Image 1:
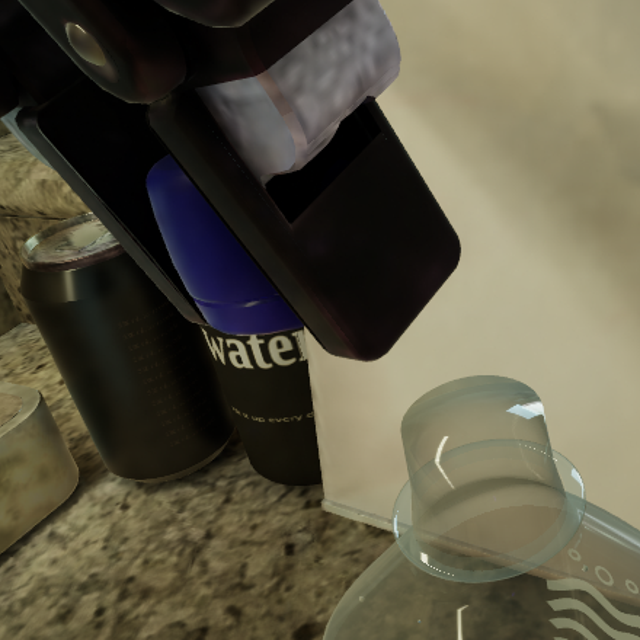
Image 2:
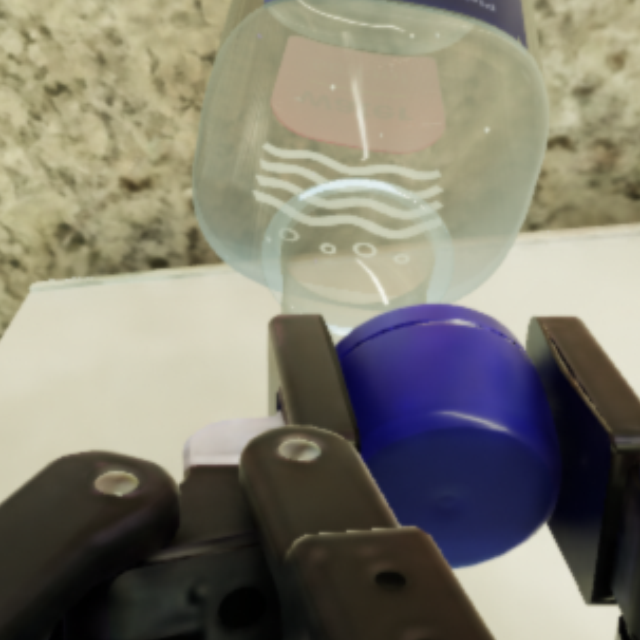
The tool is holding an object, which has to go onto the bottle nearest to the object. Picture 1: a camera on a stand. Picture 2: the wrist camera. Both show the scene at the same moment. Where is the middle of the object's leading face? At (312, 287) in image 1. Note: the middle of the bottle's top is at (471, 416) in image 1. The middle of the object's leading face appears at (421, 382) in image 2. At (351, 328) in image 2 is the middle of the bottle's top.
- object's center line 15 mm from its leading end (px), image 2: (438, 462)
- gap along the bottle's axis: 29.7 mm
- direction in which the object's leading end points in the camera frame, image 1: [0.23, 0.89, 0.39]
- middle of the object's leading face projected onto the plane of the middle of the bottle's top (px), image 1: (359, 454)
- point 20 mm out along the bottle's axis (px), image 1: (451, 309)
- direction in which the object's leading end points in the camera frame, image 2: [-0.02, -0.64, 0.77]
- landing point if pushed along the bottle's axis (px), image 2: (422, 254)
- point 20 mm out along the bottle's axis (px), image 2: (345, 412)

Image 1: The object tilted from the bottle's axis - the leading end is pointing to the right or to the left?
right

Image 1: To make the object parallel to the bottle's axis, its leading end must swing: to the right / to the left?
left

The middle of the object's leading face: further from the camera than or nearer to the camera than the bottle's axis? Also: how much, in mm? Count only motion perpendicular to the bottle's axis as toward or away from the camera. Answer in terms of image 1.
nearer, 2.1 mm

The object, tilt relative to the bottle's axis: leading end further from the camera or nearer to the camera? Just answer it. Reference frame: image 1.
nearer

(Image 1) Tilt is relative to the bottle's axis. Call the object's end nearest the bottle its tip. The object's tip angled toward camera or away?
toward

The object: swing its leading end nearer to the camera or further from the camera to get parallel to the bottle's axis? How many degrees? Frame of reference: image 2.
further, 1 degree

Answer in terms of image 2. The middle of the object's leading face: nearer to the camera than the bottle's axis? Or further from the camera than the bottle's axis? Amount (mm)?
nearer, 15.2 mm

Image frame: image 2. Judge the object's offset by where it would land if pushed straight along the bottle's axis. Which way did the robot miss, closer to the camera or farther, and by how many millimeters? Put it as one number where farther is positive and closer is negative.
-15.2 mm
